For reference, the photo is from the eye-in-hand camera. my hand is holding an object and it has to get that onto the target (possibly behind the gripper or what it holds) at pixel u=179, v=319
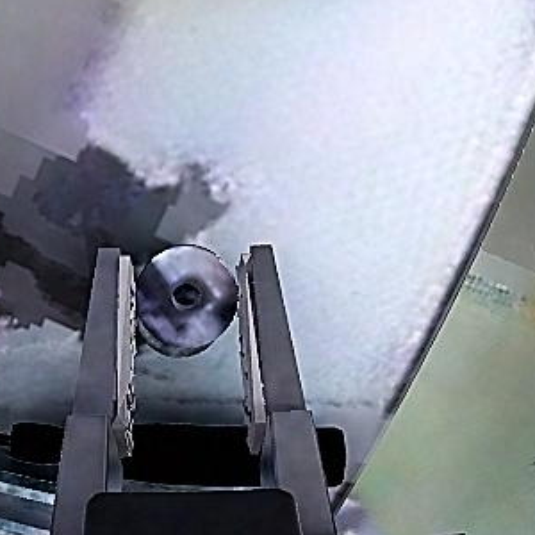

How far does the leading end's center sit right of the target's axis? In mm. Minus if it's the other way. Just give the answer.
1.7
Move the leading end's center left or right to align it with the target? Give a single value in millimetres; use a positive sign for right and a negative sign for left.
-1.7
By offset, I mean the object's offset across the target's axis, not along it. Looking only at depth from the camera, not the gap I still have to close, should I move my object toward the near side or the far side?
Toward the far side.
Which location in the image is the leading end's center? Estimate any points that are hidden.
[186, 292]
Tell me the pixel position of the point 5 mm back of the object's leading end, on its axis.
[186, 295]
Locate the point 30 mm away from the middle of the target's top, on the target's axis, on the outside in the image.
[179, 361]
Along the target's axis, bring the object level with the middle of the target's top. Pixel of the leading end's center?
[185, 267]
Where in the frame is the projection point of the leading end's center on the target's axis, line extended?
[179, 350]
